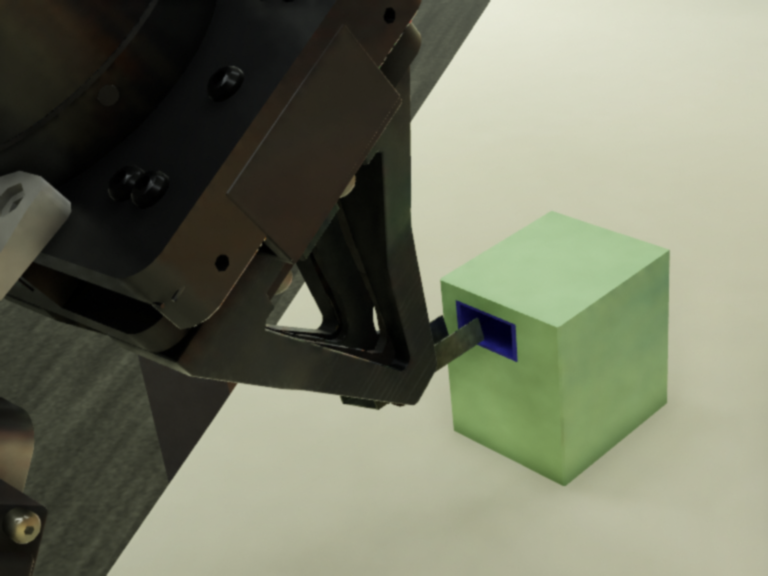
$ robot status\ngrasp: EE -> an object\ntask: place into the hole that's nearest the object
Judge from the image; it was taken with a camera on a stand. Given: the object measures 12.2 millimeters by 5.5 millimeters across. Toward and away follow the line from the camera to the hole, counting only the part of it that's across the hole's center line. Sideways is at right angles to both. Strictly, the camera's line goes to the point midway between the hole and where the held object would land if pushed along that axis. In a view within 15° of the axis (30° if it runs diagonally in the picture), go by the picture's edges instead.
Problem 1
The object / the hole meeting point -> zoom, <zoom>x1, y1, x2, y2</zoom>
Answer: <zoom>440, 240, 570, 370</zoom>
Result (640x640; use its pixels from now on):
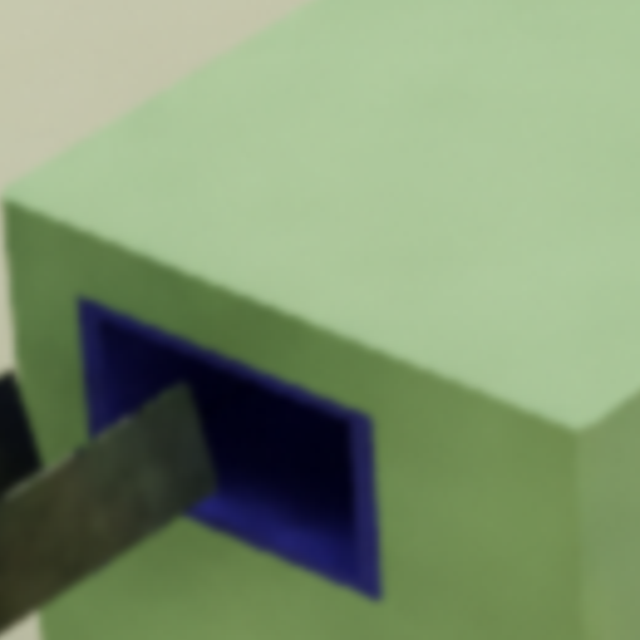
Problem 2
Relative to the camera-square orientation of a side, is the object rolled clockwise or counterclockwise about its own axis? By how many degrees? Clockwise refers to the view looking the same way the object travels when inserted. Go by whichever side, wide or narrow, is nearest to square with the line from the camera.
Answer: clockwise, 25°
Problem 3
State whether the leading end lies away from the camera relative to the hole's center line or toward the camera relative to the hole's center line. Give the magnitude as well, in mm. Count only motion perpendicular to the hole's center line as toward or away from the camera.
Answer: away, 2.3 mm
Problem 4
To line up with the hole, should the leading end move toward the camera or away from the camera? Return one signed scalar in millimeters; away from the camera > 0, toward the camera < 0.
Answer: -2.3
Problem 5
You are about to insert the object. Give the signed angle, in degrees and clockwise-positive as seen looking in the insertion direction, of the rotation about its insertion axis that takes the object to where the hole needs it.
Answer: +17°
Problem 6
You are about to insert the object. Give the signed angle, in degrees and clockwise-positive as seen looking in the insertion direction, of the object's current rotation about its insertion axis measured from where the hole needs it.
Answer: -17°
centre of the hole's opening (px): (227, 447)
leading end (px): (111, 429)
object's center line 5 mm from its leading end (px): (39, 476)
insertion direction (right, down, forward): [0.71, -0.42, 0.57]
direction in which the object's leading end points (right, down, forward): [0.70, -0.41, 0.58]
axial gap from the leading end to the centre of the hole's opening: 3.3 mm
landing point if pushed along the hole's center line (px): (159, 398)
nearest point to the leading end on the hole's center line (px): (180, 478)
